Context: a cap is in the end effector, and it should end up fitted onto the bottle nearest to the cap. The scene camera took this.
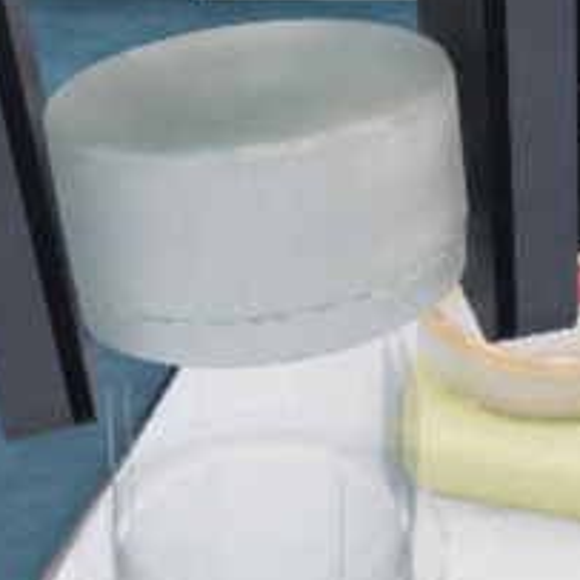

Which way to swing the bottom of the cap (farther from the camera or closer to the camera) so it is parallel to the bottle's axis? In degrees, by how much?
farther, 7 degrees

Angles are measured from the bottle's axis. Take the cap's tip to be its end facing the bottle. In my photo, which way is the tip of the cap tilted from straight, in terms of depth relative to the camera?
Toward the camera

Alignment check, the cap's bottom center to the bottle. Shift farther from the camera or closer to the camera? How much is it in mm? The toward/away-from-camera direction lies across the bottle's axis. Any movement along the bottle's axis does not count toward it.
closer, 2.5 mm

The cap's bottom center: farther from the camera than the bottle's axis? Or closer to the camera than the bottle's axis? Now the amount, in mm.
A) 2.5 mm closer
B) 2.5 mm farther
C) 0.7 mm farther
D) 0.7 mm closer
B

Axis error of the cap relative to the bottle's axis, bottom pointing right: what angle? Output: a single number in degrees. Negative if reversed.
6

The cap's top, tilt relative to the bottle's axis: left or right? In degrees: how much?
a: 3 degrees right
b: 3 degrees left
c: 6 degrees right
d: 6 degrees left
d
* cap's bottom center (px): (275, 274)
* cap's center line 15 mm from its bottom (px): (250, 96)
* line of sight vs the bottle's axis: 55 degrees
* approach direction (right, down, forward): [-0.04, 0.90, 0.43]
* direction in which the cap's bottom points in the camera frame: [0.09, 0.94, 0.33]
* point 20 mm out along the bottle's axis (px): (257, 148)
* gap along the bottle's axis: 7.4 mm
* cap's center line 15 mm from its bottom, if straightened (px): (273, 104)
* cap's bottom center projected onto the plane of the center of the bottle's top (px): (275, 353)
